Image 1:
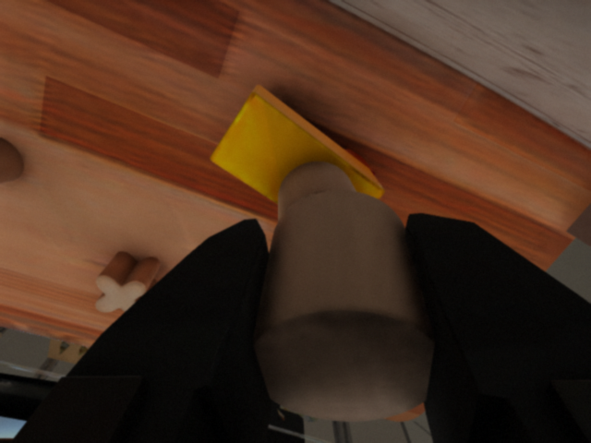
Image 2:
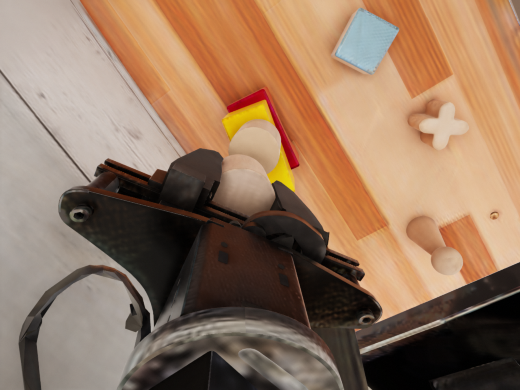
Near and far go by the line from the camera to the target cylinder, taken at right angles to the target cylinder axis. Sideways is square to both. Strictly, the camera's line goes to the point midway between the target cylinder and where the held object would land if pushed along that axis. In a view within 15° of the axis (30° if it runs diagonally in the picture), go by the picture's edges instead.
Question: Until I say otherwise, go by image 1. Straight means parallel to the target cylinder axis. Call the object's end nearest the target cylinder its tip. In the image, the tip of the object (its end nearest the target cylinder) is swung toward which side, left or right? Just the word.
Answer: right

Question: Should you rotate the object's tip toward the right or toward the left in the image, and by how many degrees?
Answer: Toward the left, 9.0°

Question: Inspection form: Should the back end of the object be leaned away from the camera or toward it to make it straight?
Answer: The back end should be leaned 6.0° toward the camera.

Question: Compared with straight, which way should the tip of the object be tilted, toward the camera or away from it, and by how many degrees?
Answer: Away from the camera, 6.0°

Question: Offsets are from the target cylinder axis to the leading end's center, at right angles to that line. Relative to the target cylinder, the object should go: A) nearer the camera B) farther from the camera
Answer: B

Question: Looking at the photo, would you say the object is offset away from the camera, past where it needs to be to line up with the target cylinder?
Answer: No
